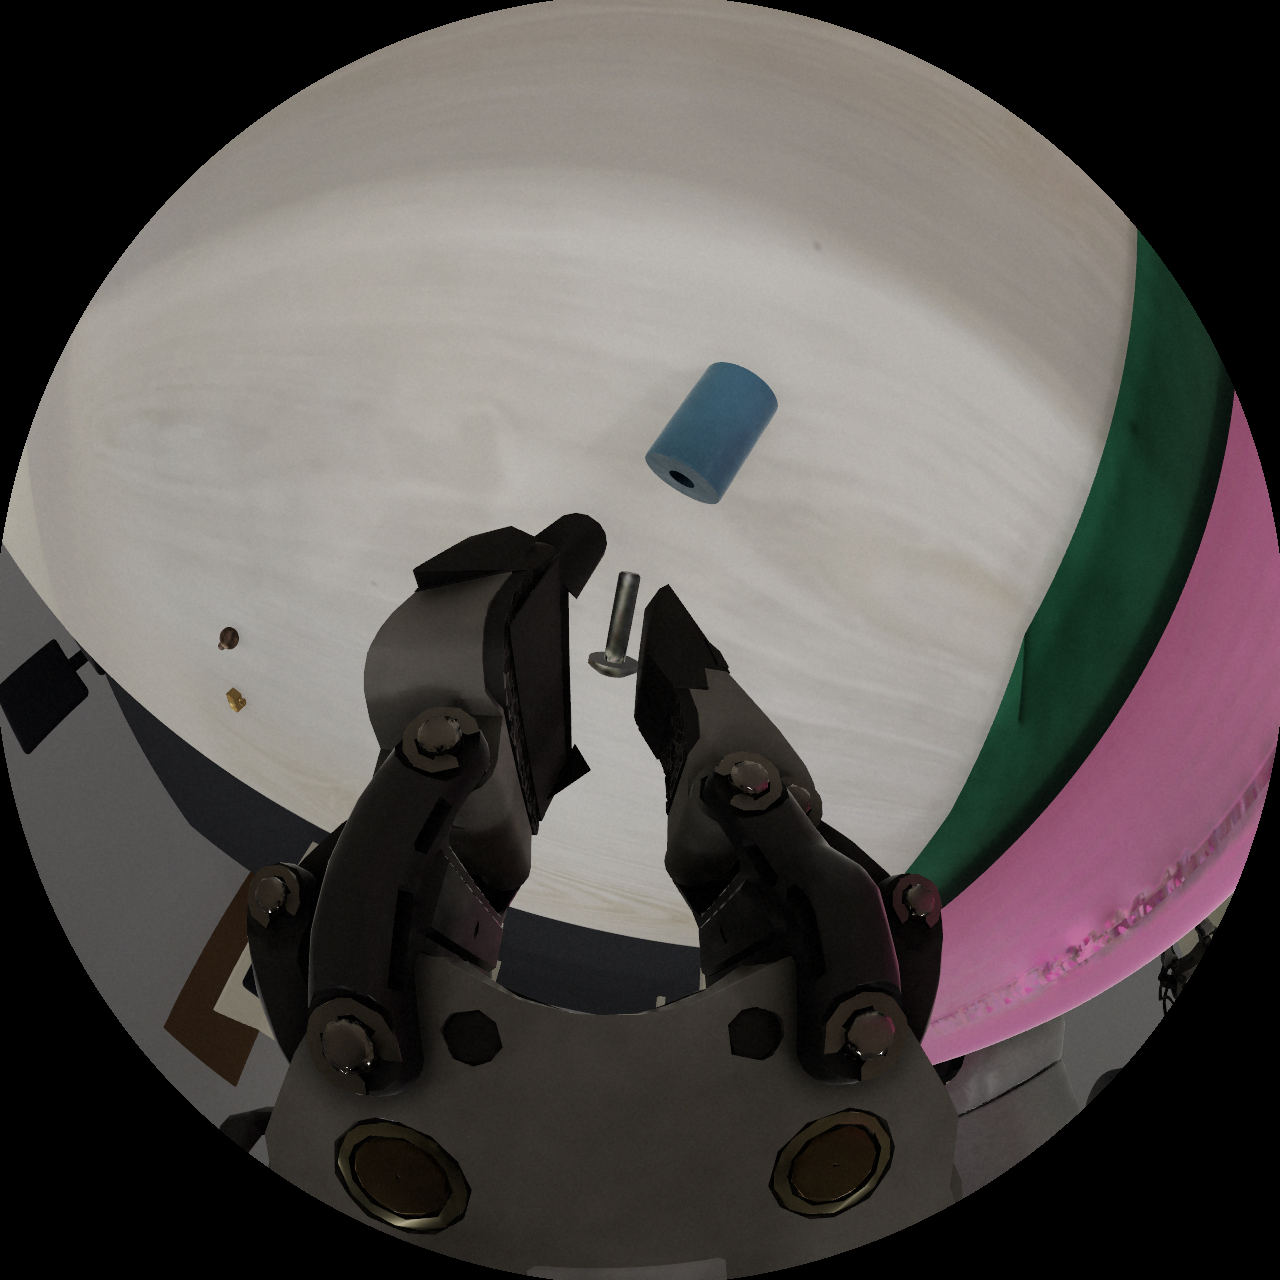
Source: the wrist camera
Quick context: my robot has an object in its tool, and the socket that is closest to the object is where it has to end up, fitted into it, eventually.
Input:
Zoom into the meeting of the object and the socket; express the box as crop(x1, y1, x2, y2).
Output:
crop(540, 380, 840, 680)
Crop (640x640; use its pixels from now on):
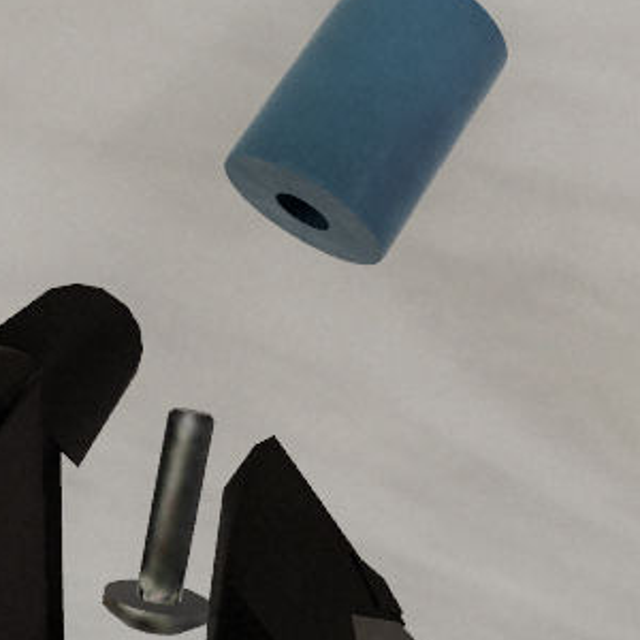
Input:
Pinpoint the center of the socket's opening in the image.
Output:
(302, 211)
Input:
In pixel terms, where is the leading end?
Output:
(192, 411)
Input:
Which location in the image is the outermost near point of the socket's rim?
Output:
(307, 203)
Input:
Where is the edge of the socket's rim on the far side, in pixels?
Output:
(297, 219)
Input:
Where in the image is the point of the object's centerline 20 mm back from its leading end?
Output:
(158, 598)
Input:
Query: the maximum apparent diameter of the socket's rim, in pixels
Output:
63 px
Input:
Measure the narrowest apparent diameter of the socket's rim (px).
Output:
19 px
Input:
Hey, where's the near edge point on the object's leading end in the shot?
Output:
(192, 413)
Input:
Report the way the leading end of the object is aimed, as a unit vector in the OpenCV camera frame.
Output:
[0.19, -0.95, -0.24]
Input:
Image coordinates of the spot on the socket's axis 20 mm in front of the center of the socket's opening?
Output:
(199, 371)
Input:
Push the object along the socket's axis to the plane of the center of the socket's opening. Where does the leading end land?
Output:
(314, 221)
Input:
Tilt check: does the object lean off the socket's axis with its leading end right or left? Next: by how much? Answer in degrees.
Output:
left, 22 degrees
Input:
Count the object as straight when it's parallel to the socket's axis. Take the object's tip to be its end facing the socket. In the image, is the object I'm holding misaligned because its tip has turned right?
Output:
No
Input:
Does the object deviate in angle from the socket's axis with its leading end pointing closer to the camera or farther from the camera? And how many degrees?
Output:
closer, 10 degrees
